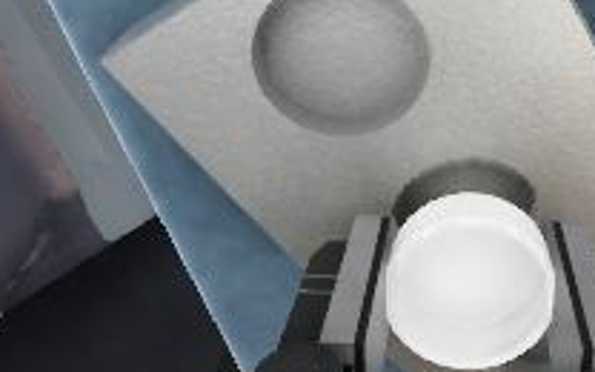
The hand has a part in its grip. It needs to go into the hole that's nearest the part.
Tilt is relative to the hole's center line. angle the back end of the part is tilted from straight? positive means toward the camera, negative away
+11.4°
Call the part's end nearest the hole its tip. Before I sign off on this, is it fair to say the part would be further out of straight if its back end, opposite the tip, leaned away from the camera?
No
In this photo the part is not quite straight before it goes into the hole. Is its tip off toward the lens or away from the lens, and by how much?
Away from the lens, 11.4°
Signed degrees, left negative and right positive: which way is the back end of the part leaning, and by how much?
-3.7°
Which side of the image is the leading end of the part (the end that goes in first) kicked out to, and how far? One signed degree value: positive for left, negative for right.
-3.7°
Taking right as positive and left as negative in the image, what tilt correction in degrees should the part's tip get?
-3.7°
